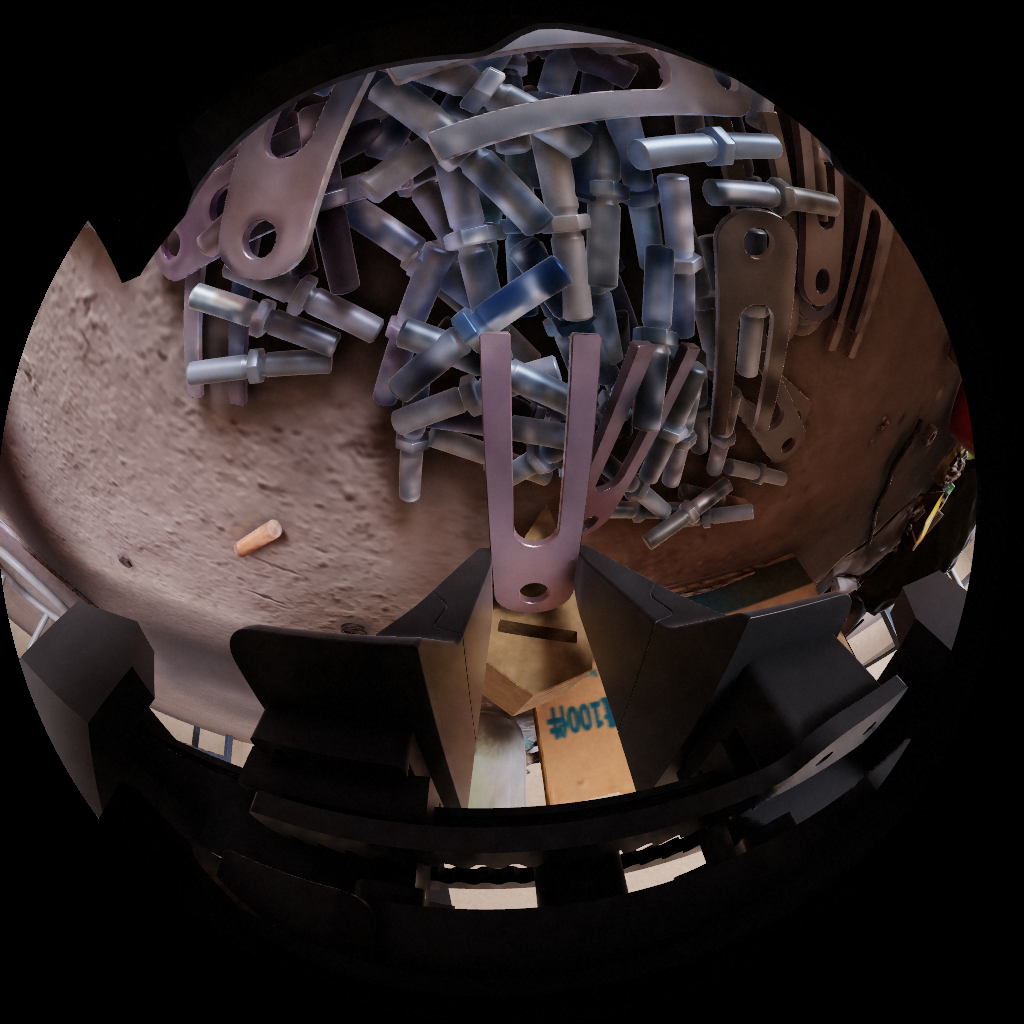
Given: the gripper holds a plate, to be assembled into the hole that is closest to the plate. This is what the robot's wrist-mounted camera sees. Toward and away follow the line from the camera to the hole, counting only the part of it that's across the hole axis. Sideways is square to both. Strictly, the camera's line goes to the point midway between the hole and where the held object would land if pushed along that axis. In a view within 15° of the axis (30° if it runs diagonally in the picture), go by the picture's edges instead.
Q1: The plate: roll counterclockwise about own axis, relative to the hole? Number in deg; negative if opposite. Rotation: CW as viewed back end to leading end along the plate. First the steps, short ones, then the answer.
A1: Across its leading end, its midline runs from (513,610) to (552,609)
Matched to the hole, that would run from (513,608) to (552,610)
So it's rolled about 7° counterclockwise
Answer: 7

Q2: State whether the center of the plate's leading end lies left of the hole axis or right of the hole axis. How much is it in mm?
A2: 5.2 mm left

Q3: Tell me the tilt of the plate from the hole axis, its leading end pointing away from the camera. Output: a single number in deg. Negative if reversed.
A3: -7

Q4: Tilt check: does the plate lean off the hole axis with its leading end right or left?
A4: Right

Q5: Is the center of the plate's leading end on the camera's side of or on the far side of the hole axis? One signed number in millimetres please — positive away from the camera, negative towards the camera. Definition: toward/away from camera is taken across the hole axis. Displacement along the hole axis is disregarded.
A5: 4.7

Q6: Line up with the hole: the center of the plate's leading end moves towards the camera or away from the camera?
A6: Towards

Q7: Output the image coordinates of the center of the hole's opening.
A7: (538,631)

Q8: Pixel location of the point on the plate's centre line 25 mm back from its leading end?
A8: (535,555)

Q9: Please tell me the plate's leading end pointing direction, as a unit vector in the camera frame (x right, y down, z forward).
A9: [0.01, 0.83, 0.56]

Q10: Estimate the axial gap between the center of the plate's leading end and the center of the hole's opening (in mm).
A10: 3.6

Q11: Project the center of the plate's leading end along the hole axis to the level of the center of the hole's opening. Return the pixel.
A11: (530,614)
